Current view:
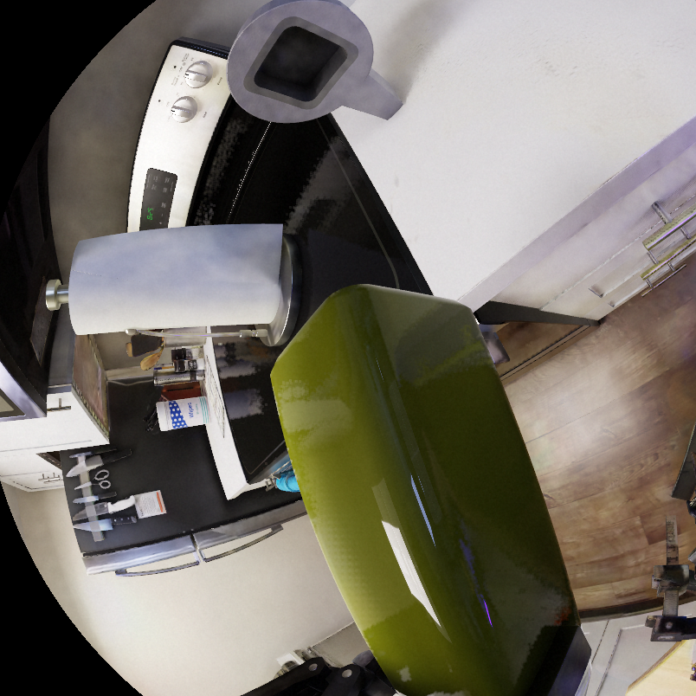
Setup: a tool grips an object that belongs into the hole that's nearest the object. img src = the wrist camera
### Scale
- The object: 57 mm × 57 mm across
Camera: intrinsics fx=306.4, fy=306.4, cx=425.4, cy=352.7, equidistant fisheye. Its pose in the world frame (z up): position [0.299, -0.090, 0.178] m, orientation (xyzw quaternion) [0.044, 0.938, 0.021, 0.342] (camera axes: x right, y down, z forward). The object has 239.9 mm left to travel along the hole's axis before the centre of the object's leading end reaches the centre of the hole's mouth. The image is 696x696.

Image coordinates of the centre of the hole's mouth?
(300, 65)

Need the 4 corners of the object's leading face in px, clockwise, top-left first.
(341, 277), (471, 301), (380, 362), (267, 368)

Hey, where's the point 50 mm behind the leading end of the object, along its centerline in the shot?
(415, 479)

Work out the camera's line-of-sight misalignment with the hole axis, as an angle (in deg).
21°

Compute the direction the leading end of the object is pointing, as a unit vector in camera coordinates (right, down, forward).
[-0.33, -0.91, 0.26]

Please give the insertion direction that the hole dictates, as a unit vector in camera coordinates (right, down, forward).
[-0.33, -0.92, 0.19]

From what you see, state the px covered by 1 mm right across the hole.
1.3

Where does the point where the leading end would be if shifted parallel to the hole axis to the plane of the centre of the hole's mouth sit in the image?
(300, 62)

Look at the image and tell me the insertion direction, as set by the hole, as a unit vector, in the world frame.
[0.31, -0.95, 0.00]

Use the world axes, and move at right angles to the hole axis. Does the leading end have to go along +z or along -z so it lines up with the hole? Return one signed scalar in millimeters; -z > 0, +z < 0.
2

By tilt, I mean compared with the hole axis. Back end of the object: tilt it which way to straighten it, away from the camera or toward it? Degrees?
Away from the camera, 4°

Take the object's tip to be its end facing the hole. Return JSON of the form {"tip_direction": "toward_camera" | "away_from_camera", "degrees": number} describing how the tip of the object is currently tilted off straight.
{"tip_direction": "away_from_camera", "degrees": 4}

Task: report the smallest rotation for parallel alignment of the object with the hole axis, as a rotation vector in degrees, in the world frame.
[-3, -1, -3]

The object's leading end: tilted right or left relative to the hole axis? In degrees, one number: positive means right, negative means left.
0

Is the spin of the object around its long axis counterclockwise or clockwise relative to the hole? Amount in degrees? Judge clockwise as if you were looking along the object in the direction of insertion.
clockwise, 1°

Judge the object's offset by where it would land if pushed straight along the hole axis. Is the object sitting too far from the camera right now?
No

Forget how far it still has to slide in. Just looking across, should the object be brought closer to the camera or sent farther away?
farther away

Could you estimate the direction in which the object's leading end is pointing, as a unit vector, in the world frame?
[0.36, -0.93, -0.05]
